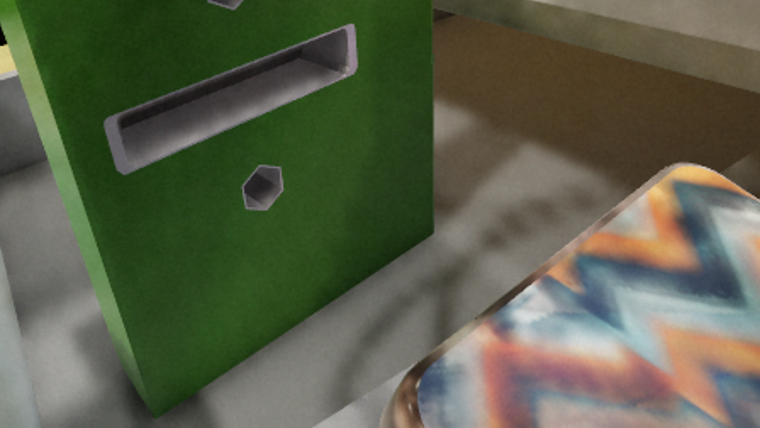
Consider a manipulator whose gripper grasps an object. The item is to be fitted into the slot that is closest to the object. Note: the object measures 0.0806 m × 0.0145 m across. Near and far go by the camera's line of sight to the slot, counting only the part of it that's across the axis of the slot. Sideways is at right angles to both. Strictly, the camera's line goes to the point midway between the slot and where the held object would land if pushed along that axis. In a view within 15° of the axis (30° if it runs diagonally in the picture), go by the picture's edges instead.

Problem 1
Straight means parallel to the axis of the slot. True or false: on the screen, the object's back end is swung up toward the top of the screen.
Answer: False
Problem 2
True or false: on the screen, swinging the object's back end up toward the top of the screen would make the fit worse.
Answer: False
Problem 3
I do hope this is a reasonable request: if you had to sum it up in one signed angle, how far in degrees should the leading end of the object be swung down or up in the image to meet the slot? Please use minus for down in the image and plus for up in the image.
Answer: -16°
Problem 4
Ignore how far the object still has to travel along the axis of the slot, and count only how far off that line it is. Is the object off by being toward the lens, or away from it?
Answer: Toward the lens, 6.6 mm.
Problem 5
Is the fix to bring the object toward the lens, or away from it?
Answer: Away from the lens, 6.6 mm.
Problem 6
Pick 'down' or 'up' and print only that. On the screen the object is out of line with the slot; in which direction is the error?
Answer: down
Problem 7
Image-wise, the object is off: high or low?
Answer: Low
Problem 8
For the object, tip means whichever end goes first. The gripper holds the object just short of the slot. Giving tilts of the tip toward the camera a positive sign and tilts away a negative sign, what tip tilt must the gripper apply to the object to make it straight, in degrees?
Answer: -15°
